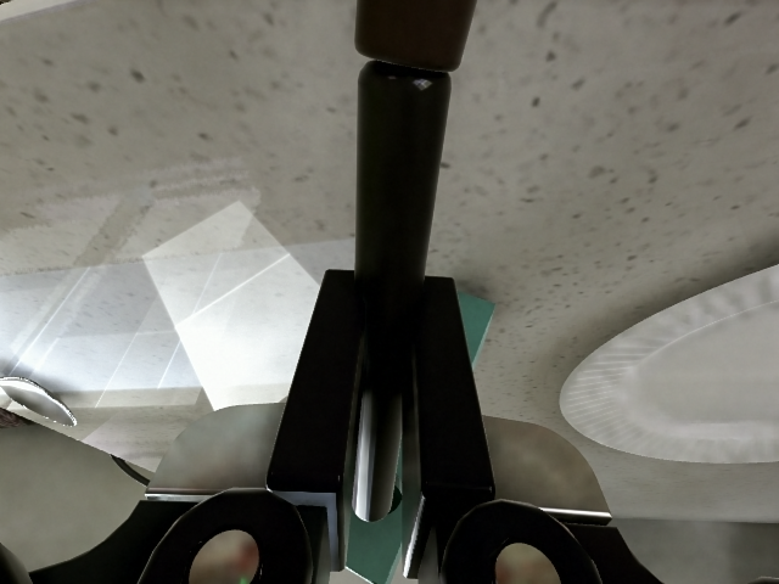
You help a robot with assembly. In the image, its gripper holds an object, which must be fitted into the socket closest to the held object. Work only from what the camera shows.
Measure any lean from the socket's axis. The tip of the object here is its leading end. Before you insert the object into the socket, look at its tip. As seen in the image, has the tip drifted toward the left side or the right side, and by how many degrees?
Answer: The left side, 5 degrees
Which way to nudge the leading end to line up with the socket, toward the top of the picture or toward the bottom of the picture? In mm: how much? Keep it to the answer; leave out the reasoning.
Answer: 6 mm up
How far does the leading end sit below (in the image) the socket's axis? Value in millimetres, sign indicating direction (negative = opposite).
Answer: 6
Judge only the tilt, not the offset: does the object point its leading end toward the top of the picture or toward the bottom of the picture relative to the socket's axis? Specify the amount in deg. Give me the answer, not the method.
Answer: 14 degrees down
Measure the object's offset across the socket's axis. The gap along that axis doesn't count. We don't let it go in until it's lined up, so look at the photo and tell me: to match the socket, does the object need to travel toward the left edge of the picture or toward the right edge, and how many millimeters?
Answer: Toward the right edge, 2 mm
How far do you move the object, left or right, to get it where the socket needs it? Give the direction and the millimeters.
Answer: 2 mm right
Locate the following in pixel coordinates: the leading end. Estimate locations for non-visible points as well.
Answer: [371, 503]
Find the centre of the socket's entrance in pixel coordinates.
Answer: [380, 490]
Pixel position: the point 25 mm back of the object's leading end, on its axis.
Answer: [375, 452]
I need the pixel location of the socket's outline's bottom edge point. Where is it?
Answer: [380, 515]
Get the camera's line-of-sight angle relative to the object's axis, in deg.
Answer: 24
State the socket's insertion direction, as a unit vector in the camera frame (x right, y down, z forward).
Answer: [0.02, 0.63, 0.78]
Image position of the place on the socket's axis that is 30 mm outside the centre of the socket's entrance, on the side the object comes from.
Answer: [375, 461]
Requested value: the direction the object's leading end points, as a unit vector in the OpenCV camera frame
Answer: [-0.06, 0.80, 0.60]
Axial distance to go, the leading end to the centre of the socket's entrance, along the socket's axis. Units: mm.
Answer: Can't tell exactly from nearly end-on: about 4 to 18 mm. A side view would settle it.
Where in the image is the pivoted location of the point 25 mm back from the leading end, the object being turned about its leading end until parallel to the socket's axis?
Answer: [364, 479]
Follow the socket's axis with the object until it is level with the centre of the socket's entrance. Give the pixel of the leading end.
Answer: [374, 513]
